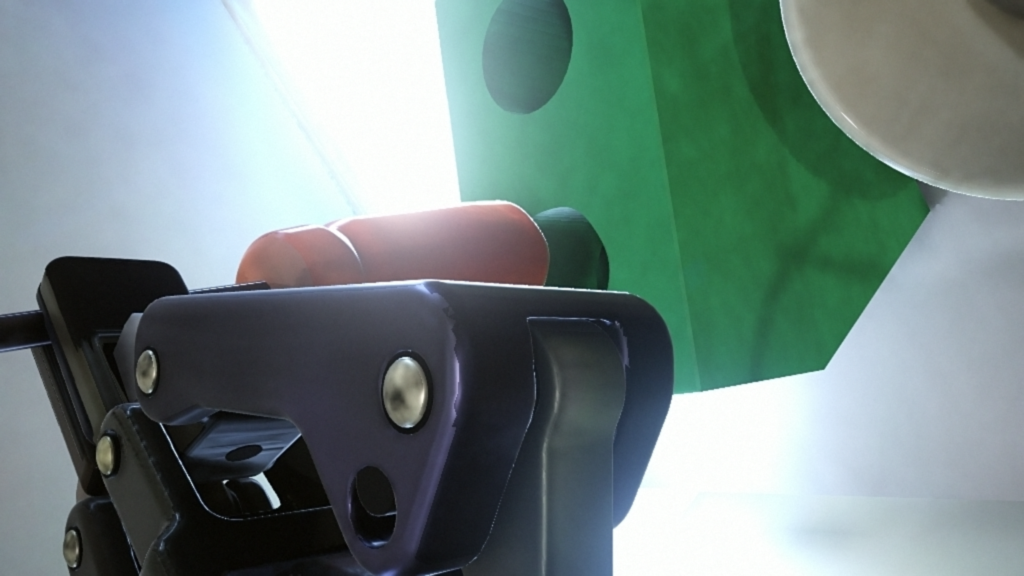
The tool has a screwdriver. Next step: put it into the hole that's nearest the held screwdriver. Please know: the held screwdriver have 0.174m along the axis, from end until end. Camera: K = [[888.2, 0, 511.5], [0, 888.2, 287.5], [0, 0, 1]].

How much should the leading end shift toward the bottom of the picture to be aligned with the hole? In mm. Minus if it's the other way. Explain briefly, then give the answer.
Leading end at (505, 259), hole at (557, 274)
Gap along the axis ≈ 10.7 mm
Pushed straight in, it lands at (532, 259)
Its miss has a component of 15.9 px toward the top of the picture
Scale that way ≈ 3.52 px/mm
Offset = 15.9 / 3.52 = 4.5 mm
Answer: +4.5

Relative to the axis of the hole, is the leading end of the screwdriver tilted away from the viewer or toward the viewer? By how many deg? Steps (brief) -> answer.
If it were straight, the screwdriver would be seen about 47° from end-on
It's seen about 35° from end-on
Its back end leans 47 - 35 = 12° toward the viewer, so its leading end points away from the viewer
Answer: Away, 12 degrees

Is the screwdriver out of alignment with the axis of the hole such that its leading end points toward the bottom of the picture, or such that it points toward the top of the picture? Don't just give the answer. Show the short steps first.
Leading end at (505, 259)
50 mm back along its center line: (385, 277)
If it were straight, that would be at (354, 259)
The difference has a component of 18.0 px toward the bottom of the picture
At about 4.23 px/mm, that's 18.0 / 4.23 = 4.3 mm
Its back end leans asin(4.3 / 50) = 5° that way, so its leading end points toward the top of the picture
Answer: Up

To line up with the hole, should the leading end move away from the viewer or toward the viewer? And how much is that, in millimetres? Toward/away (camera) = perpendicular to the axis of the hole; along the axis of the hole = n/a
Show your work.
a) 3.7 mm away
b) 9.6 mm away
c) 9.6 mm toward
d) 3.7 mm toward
Leading end at (505, 259), hole at (557, 274)
Gap along the axis ≈ 10.7 mm
Pushed straight in, it lands at (532, 259)
Its miss has a component of 24.3 px away from the viewer
Scale that way ≈ 2.53 px/mm
Offset = 24.3 / 2.53 = 9.6 mm
Answer: c
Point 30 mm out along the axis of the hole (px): (476, 276)
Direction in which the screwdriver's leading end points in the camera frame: [0.55, -0.11, 0.82]
